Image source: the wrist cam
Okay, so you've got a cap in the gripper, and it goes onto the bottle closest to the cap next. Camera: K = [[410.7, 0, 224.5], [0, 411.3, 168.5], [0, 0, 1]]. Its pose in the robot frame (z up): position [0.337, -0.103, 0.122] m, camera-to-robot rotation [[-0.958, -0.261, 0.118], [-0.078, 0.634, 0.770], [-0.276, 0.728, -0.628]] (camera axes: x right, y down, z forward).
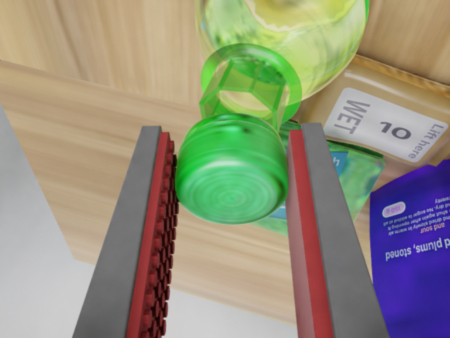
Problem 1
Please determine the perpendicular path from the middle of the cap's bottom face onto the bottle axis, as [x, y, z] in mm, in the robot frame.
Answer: [0.8, -3.1, 0.0]

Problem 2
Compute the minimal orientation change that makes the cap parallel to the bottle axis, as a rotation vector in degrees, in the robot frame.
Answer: [-1, 15, 0]

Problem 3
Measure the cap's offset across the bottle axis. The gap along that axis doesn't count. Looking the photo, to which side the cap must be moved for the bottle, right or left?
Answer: Left

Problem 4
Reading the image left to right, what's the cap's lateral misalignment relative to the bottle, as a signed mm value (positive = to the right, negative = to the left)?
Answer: +1.3 mm

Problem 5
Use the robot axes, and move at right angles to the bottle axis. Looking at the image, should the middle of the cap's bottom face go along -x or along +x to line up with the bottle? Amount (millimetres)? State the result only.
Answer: +x, 0.8 mm

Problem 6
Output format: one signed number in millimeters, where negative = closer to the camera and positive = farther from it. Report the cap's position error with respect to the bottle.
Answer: 3.0

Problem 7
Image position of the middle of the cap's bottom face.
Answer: (231, 149)

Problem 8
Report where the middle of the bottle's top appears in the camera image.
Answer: (238, 119)

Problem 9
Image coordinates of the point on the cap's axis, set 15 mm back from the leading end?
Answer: (232, 191)

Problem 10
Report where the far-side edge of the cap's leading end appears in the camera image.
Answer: (220, 179)

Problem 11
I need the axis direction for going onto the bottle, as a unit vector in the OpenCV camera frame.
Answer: [0.28, -0.73, 0.63]

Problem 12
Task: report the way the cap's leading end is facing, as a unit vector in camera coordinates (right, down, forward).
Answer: [0.01, -0.76, 0.64]

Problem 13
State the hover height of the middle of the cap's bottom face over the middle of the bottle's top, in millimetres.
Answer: 9.0 mm

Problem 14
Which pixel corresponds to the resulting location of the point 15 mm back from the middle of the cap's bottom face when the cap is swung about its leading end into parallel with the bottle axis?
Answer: (216, 189)

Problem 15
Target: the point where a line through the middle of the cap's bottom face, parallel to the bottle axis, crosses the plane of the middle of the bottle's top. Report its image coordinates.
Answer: (239, 127)

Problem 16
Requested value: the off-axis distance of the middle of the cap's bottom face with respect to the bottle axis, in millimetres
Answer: 3.3 mm

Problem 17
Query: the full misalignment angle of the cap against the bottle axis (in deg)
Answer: 15 degrees
